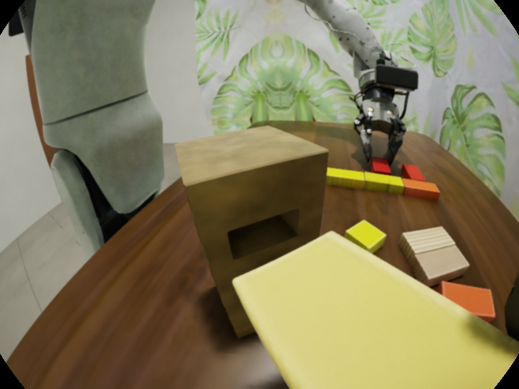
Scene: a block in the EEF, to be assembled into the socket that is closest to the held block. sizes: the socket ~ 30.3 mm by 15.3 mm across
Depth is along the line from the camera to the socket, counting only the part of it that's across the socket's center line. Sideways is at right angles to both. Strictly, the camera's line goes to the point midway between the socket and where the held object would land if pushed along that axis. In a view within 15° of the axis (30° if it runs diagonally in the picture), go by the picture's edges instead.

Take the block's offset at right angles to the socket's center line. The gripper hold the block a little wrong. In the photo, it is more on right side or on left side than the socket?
Left side
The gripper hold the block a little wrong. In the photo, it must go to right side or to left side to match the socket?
Right side
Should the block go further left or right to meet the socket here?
right
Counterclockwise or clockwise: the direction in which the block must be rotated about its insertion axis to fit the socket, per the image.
clockwise
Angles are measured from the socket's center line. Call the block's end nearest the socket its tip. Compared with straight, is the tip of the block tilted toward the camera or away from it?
The tip is tilted 12° away from the camera.
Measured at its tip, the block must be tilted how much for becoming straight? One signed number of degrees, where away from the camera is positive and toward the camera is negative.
-12°
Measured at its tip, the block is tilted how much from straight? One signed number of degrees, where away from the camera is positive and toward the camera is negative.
+12°
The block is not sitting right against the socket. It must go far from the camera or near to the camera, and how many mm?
Far from the camera, by 12.0 mm.
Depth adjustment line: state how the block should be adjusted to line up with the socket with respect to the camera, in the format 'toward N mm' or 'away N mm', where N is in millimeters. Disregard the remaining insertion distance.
away 12.0 mm
